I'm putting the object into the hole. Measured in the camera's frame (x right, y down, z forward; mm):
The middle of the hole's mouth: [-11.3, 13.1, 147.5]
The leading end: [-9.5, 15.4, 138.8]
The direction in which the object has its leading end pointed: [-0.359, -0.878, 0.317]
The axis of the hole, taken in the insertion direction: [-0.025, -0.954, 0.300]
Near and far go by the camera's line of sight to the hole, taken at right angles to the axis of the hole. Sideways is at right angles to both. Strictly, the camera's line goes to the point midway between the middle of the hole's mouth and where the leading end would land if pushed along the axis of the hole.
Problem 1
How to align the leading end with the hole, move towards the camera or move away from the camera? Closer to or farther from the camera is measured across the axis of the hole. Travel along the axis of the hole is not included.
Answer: away

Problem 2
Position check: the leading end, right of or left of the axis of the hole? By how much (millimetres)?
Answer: right, 1.2 mm

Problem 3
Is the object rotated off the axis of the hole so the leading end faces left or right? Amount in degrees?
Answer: left, 19 degrees

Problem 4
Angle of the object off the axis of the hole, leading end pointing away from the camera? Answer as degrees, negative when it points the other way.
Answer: 4
